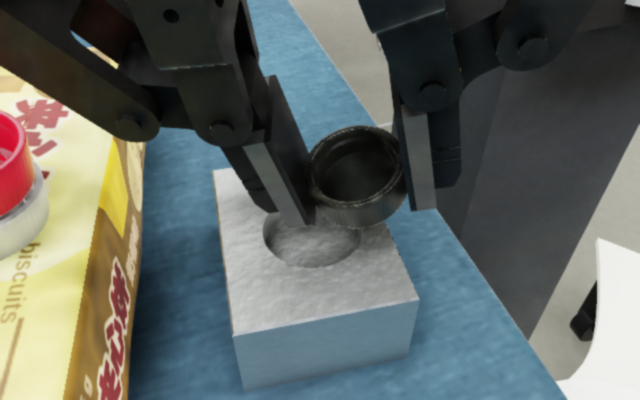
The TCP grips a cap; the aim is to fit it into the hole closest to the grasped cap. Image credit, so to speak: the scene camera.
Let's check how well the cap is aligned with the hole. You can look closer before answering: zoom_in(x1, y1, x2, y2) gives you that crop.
zoom_in(130, 20, 490, 380)
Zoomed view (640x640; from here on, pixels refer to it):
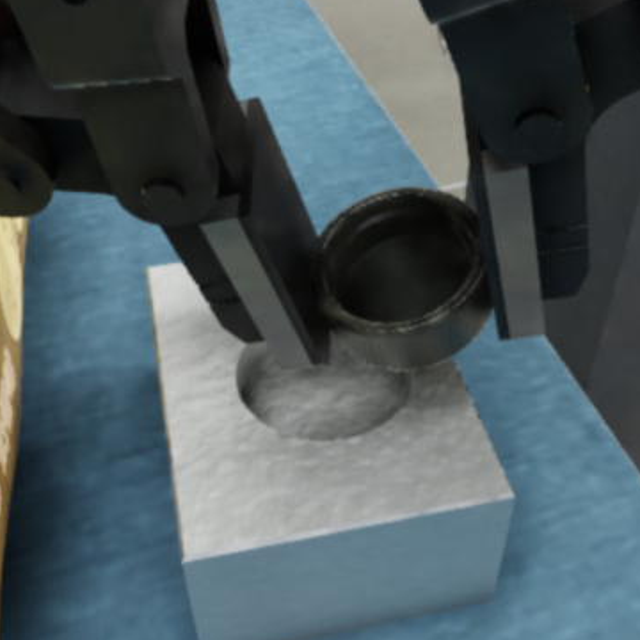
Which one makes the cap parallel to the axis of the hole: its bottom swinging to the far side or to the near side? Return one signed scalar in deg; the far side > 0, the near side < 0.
-13.1
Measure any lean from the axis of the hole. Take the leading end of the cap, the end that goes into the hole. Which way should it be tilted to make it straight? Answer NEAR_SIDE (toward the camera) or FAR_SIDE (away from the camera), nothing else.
NEAR_SIDE
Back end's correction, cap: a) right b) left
a
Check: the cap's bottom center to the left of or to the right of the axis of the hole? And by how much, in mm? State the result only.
13.4 mm right
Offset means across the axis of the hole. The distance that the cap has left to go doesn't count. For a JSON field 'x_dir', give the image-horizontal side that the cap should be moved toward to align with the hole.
left
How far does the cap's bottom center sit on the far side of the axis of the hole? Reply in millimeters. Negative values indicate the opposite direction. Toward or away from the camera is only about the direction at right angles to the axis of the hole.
8.1
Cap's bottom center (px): (411,300)
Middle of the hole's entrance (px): (324,370)
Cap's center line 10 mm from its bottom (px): (399,263)
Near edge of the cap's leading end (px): (416,373)
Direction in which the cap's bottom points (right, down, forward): [0.25, 0.54, 0.81]
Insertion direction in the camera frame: [0.00, 0.72, 0.69]
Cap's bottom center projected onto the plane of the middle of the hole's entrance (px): (408,337)
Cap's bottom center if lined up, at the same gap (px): (324,333)
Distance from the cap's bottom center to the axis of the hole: 15.7 mm
